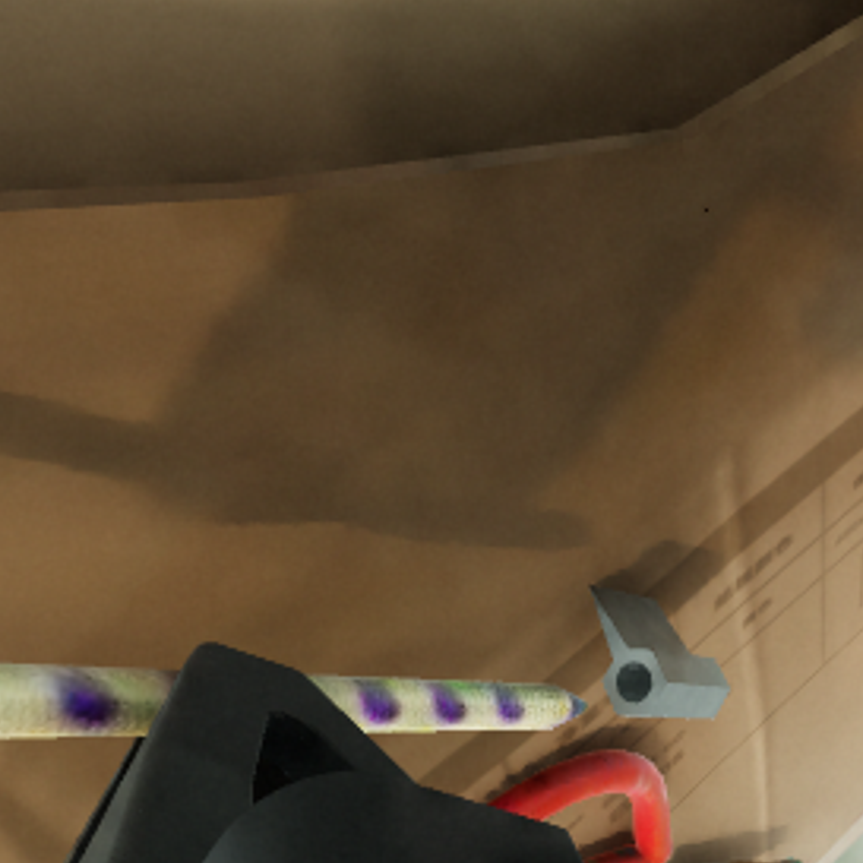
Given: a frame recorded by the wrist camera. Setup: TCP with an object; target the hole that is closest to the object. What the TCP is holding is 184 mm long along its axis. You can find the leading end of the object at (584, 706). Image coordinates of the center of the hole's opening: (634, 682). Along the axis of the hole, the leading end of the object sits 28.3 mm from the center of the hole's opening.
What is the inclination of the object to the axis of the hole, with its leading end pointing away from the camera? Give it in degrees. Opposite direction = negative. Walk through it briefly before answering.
If it were straight, the object would be seen about 29° from end-on
It's seen about 32° from end-on
Its tail end leans 32 - 29 = 3° further from the camera, so its leading end points nearer to the camera
So: -3
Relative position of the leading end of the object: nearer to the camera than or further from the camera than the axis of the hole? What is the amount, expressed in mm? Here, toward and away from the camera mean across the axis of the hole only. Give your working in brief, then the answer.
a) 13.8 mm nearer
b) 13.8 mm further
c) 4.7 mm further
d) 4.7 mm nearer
Leading end at (584, 706), hole at (634, 682)
Gap along the axis ≈ 28.3 mm
Pushed straight in, it lands at (653, 709)
Its miss has a component of 21.3 px nearer to the camera
Scale that way ≈ 4.57 px/mm
Offset = 21.3 / 4.57 = 4.7 mm
So: d
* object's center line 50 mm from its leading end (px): (394, 704)
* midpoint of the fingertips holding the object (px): (226, 693)
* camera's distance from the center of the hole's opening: 24.5 cm
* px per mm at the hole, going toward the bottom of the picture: 5.2
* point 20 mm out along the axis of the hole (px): (585, 677)
